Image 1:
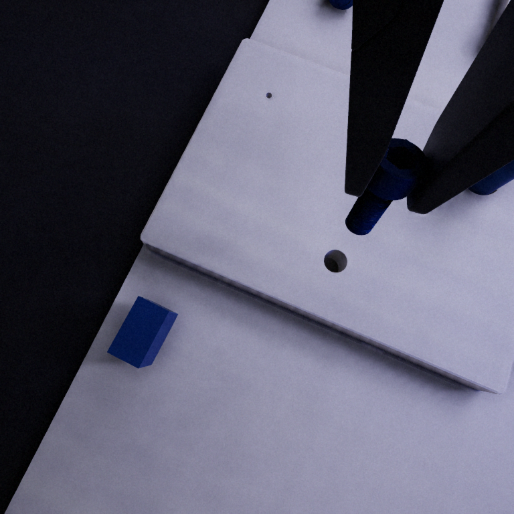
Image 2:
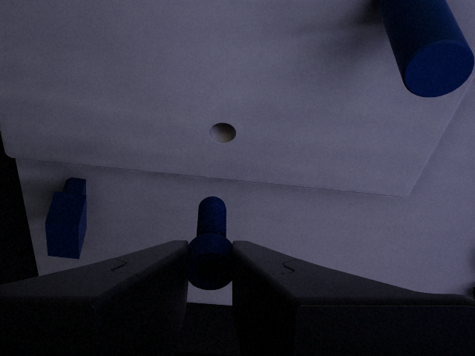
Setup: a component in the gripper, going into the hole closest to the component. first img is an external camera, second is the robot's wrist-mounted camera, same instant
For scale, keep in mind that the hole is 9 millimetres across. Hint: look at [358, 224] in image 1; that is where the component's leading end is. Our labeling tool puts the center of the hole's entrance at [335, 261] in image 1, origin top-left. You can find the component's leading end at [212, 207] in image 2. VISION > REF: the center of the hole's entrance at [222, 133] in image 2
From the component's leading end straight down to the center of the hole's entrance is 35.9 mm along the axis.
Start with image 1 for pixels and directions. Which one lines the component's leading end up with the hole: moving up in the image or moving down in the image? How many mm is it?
down, 3.4 mm
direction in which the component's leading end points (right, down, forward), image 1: [-0.10, 0.46, 0.88]
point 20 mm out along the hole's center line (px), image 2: [221, 175]
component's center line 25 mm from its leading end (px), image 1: [395, 167]
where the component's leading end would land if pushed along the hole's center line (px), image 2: [215, 126]
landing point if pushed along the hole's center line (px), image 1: [331, 252]
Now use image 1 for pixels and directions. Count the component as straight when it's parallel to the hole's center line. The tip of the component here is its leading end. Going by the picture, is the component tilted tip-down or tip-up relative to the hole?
tip-down
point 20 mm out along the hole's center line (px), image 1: [349, 248]
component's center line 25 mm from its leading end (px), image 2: [210, 263]
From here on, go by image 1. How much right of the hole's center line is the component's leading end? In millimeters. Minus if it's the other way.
-1.4
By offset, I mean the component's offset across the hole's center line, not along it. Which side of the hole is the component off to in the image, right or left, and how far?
Left, 1.4 mm
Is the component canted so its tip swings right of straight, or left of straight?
Left
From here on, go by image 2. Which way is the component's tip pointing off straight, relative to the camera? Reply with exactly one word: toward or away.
away
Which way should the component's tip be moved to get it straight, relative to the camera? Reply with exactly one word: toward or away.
toward
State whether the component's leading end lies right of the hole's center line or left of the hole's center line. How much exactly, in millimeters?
left, 2.3 mm
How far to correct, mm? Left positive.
-2.3 mm
